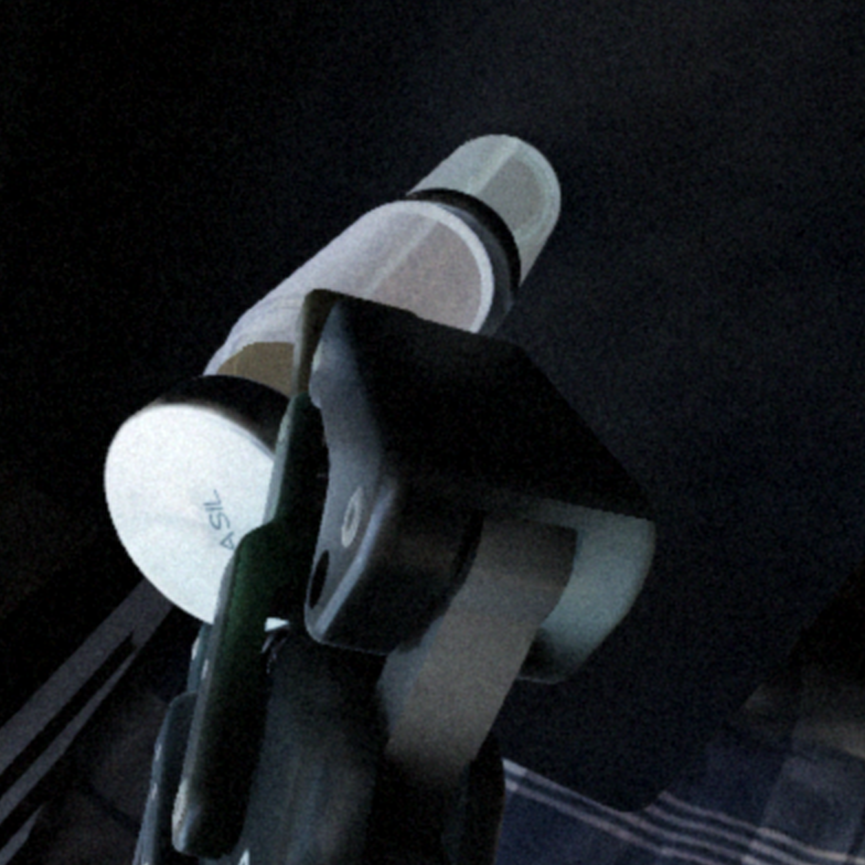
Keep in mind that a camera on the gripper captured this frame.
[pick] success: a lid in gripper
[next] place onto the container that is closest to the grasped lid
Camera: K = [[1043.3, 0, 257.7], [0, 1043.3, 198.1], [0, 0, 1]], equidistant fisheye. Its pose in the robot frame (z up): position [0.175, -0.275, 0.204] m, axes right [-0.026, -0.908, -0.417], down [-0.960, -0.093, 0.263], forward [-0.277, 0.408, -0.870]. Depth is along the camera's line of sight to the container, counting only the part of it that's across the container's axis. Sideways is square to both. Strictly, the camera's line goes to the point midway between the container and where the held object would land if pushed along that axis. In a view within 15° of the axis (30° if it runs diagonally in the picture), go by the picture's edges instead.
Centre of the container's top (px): x=287, y=422
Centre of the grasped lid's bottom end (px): x=250, y=488
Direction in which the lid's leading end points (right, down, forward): [0.52, -0.26, 0.82]
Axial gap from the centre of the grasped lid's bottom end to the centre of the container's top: 24.0 mm
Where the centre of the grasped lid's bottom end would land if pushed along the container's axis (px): x=303, y=427
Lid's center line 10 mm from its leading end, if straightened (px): x=225, y=517
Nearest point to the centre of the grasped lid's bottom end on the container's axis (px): x=232, y=482
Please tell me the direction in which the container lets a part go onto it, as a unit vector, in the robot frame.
[0.00, 0.00, -1.00]
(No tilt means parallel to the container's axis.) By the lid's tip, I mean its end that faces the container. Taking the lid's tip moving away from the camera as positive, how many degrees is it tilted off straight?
-4°
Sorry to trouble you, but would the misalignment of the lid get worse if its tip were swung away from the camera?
No
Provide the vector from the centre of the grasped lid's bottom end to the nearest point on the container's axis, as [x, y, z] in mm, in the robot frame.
[0.4, 3.5, 0.0]
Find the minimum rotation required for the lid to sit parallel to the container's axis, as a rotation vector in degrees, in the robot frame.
[6, 0, 0]
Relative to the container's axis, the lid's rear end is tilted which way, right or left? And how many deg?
Left, 5 deg
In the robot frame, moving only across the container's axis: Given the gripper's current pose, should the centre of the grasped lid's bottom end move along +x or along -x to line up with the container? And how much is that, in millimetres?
+x, 0.4 mm
